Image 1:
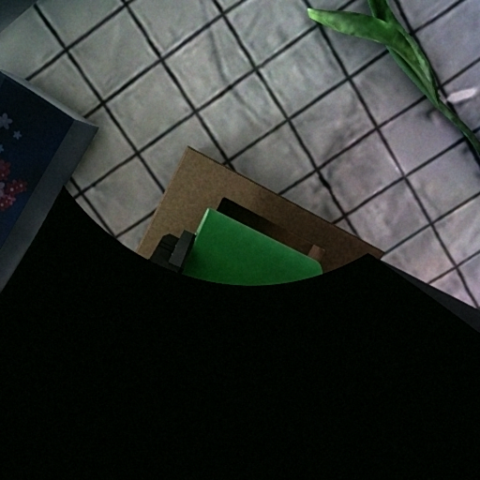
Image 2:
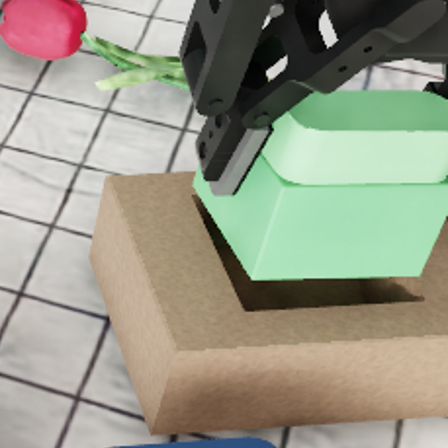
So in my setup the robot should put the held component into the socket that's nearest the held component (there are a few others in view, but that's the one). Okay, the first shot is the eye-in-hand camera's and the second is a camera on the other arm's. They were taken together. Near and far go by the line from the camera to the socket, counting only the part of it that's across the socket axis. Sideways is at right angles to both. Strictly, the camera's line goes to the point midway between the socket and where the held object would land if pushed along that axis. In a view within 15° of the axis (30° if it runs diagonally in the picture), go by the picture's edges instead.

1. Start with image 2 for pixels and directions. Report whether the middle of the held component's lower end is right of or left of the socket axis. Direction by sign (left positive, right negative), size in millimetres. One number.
2.7

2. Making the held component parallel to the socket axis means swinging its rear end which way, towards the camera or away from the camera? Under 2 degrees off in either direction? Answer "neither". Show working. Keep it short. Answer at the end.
Leading end at [301, 228]
50 mm back along its center line: [345, 106]
If it were straight, that would be at [343, 115]
The difference has a component of 10.3 px away from the camera
At about 1.64 px/mm, that's 10.3 / 1.64 = 6.3 mm
Its rear end leans asin(6.3 / 50) = 7° that way, so its leading end points towards the camera
=> towards

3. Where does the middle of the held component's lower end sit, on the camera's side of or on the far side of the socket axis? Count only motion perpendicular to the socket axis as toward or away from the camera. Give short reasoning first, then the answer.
Image 2: leading end at [301, 228], socket at [303, 245]
Image 1: leading end at [234, 282], socket at [247, 274]
Let g be the gap along the axis, d the offset away from image 2's camera, and s the offset to the right in image 2
s ≈ -2.7 mm
In image 2 it looks 5.5 mm out along the axis: 0.79 g + 0.61 d = 5.5
In image 1 it looks -8.0 mm across the axis (right is positive): 0.92 d + 0.4 s = -8.0
Solving: g = 12.8 mm, d = -7.5 mm
=> camera's side
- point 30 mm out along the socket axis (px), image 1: [249, 290]
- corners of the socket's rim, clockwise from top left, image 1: [223, 196], [325, 250], [270, 345], [171, 296]
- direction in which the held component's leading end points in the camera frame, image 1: [-0.12, -0.11, 0.99]
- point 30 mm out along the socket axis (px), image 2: [326, 182]
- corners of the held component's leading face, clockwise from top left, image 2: [191, 185], [345, 183], [421, 276], [251, 280]
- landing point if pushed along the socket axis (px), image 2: [291, 255]
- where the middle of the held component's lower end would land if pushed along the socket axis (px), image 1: [234, 276]
